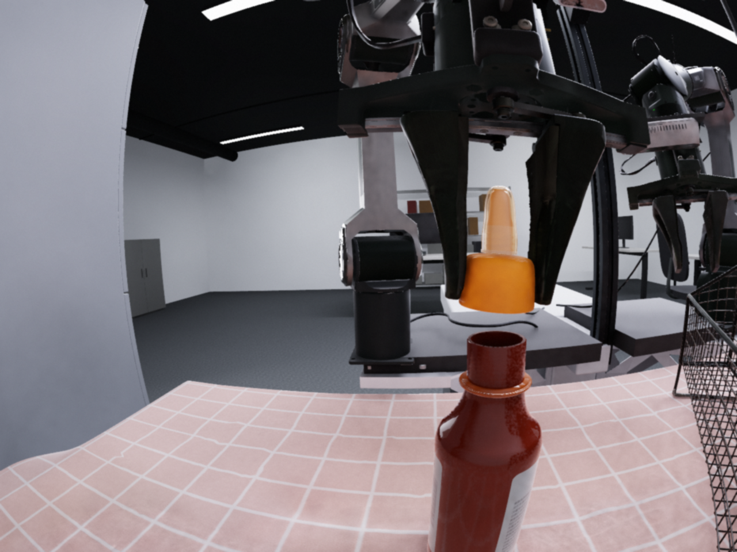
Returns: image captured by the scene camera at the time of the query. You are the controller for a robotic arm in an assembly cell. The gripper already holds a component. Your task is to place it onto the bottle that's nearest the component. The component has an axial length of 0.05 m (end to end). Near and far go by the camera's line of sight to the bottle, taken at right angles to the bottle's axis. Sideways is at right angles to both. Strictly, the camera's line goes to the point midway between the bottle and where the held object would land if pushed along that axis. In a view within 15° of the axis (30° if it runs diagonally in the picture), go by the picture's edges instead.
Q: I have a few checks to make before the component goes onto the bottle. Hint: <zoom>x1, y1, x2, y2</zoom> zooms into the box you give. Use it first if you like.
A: <zoom>380, 110, 660, 390</zoom>
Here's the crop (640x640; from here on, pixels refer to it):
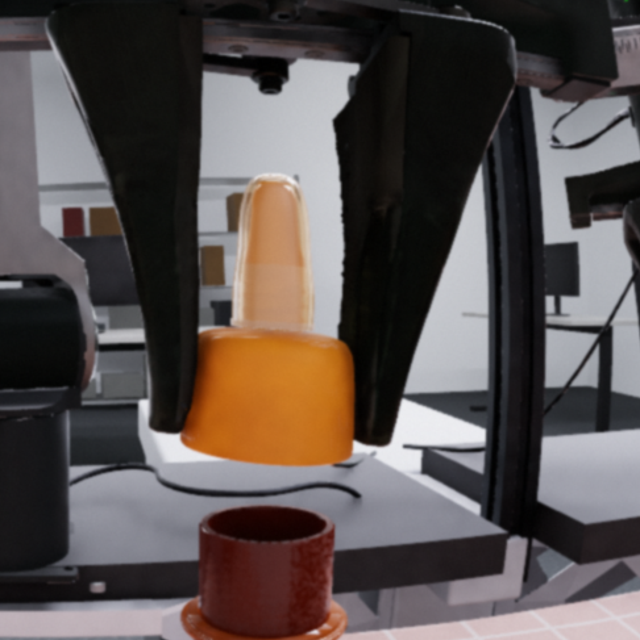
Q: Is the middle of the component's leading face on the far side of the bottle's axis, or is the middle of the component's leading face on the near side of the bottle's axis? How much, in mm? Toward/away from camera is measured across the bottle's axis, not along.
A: 5 mm to the far side
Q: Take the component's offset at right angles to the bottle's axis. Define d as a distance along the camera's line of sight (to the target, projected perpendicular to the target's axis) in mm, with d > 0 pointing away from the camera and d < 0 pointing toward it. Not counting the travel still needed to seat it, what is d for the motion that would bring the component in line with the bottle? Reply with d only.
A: -5
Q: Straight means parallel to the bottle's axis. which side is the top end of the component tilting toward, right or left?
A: right
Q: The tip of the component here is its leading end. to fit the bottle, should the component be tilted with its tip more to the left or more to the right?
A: right
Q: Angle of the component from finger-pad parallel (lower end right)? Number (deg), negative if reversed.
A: 0
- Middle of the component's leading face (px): (265, 448)
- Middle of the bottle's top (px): (267, 522)
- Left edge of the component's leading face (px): (180, 440)
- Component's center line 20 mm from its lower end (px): (274, 338)
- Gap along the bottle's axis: 13 mm
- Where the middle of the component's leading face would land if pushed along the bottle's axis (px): (264, 514)
